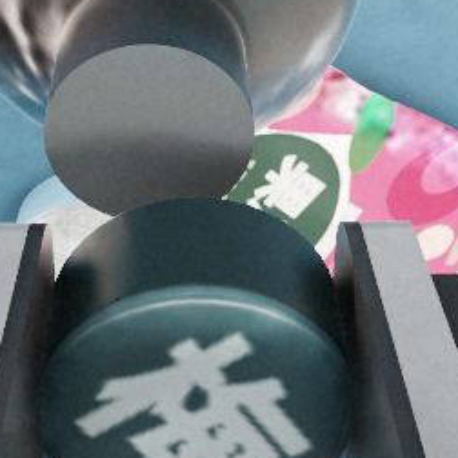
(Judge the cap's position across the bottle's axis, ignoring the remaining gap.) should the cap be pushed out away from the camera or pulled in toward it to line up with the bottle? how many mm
pulled in toward the camera, 10.2 mm
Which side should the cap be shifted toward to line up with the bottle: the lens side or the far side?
the lens side
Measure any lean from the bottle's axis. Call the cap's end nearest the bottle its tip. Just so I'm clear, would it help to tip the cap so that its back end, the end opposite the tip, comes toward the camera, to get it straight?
No
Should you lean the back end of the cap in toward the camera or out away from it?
away
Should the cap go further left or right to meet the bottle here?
left
